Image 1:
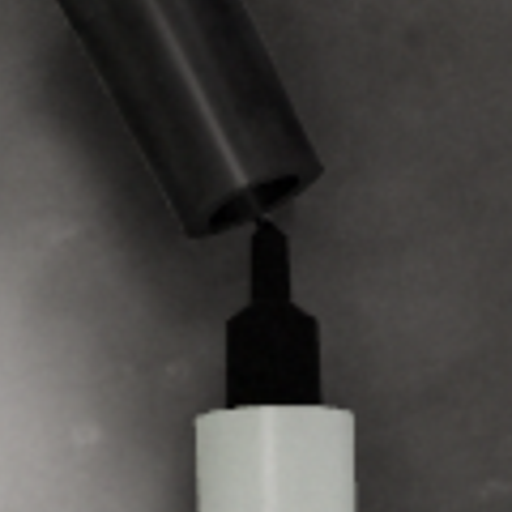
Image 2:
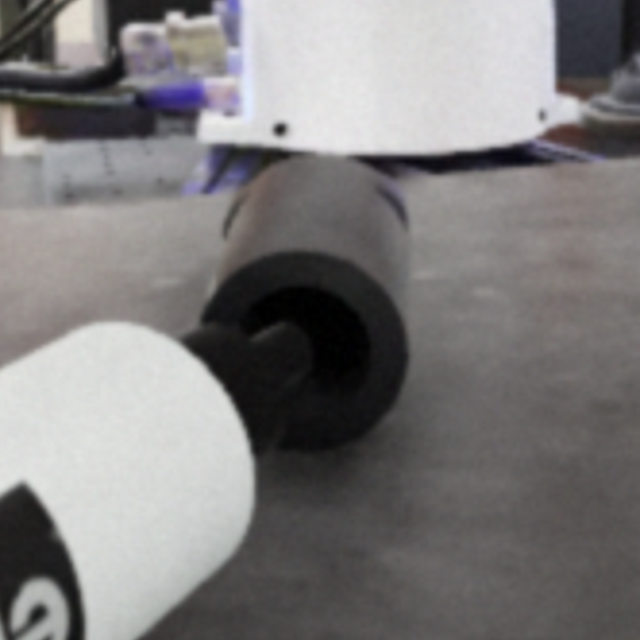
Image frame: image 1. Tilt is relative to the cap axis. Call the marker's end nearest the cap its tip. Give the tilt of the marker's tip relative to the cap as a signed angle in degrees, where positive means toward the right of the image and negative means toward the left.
+24°

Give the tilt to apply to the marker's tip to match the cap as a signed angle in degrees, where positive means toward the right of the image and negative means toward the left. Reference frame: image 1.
-24°

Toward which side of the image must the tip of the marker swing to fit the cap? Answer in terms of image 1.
Left

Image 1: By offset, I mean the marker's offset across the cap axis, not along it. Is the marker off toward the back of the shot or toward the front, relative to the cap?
Toward the front

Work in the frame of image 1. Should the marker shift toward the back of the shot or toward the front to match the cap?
Toward the back
